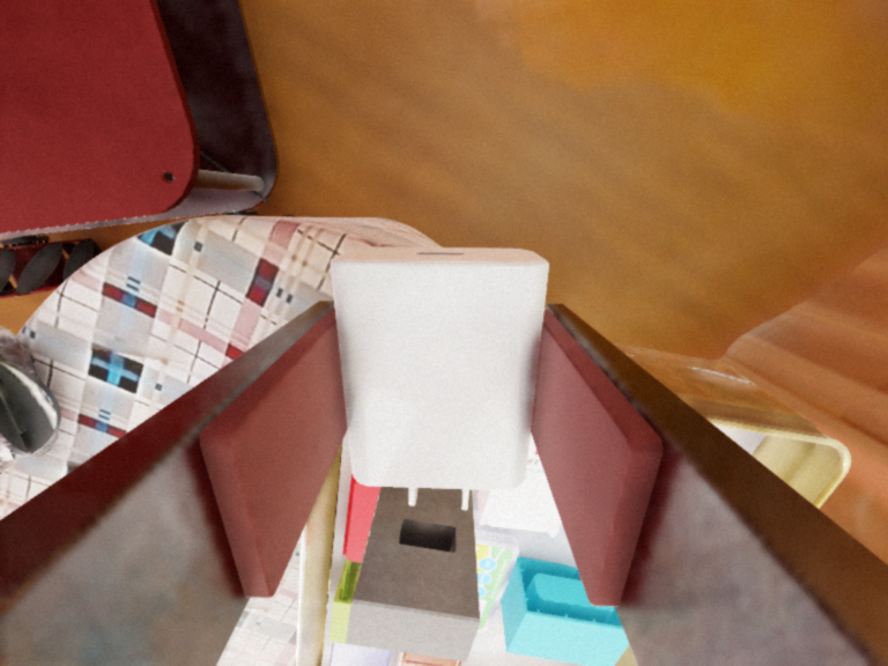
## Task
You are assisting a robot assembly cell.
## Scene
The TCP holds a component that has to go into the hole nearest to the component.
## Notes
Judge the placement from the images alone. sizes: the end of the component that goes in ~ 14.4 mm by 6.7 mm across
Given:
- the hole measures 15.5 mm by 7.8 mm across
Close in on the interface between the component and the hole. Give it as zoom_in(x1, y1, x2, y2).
zoom_in(270, 300, 610, 640)
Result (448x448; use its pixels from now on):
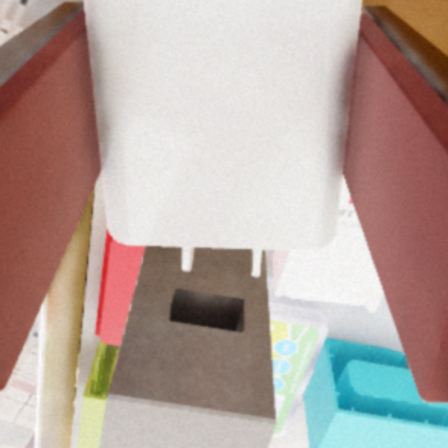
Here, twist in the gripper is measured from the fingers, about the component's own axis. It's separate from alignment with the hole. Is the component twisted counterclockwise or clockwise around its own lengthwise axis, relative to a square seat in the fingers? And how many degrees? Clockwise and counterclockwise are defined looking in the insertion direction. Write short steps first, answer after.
Across its leading end, its midline runs from x=184, y=265 to x=259, y=270
Square in the fingers, that would run from x=184, y=267 to x=259, y=268
So it's rolled about 3° clockwise
Final answer: 3 deg clockwise
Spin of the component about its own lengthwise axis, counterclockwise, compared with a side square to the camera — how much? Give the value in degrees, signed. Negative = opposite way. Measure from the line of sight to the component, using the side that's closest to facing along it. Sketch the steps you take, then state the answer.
Across its leading end, its midline runs from x=184, y=265 to x=259, y=270
Square to the camera, that would run from x=184, y=268 to x=259, y=267
So it's rolled about 5° clockwise
Final answer: -5
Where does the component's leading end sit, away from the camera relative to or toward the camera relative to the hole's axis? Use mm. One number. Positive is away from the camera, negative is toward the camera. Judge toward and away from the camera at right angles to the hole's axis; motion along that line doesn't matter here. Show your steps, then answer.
Leading end at x=221, y=268, hole at x=207, y=309
Gap along the axis ≈ 16.7 mm
Pushed straight in, it lands at x=206, y=330
Its miss has a component of 20.2 px toward the camera
Scale that way ≈ 4.41 px/mm
Offset = 20.2 / 4.41 = 4.6 mm
Final answer: -4.6
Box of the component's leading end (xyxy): [181, 254, 259, 282]
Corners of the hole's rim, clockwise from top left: x=173, y=287, x=244, y=299, x=244, y=332, x=168, y=320
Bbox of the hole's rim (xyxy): [168, 287, 244, 332]
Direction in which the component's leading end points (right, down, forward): [-0.01, 0.94, 0.35]
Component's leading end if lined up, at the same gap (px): x=222, y=249
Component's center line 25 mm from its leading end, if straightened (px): x=248, y=157
